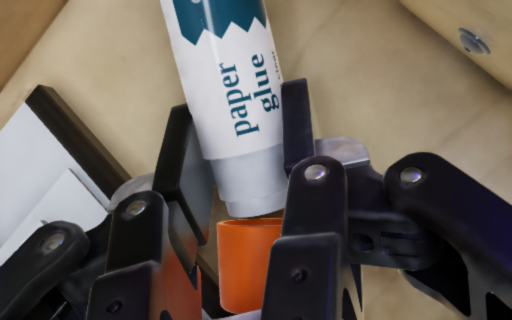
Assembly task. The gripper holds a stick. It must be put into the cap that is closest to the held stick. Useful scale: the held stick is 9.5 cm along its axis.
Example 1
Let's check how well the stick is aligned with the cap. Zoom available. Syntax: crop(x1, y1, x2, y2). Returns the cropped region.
crop(120, 0, 420, 300)
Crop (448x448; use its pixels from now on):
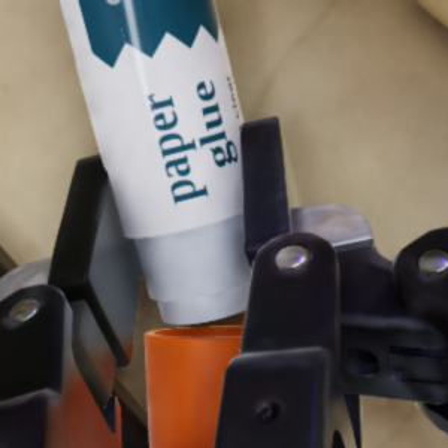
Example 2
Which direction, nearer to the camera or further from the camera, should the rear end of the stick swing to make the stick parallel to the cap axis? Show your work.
If it were straight, the stick would be seen about 87° from end-on
It's seen about 75° from end-on
Its rear end leans 87 - 75 = 12° nearer to the camera, so its leading end points further from the camera
Final answer: Further
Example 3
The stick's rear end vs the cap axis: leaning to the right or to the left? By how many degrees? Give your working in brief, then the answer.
Leading end at [215, 304]
50 mm back along its center line: [147, 41]
If it were straight, that would be at [210, 41]
The difference has a component of 60.8 px to the left
At about 5.42 px/mm, that's 60.8 / 5.42 = 11.2 mm
Its rear end leans asin(11.2 / 50) = 13° that way, so its leading end points to the right
Final answer: Left, 13°
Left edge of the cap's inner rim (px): [153, 332]
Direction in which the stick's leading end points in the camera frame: [0.24, 0.95, 0.17]
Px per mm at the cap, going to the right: 5.2
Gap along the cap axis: 5.3 mm
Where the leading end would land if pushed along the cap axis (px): [215, 333]
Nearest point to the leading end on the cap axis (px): [215, 303]
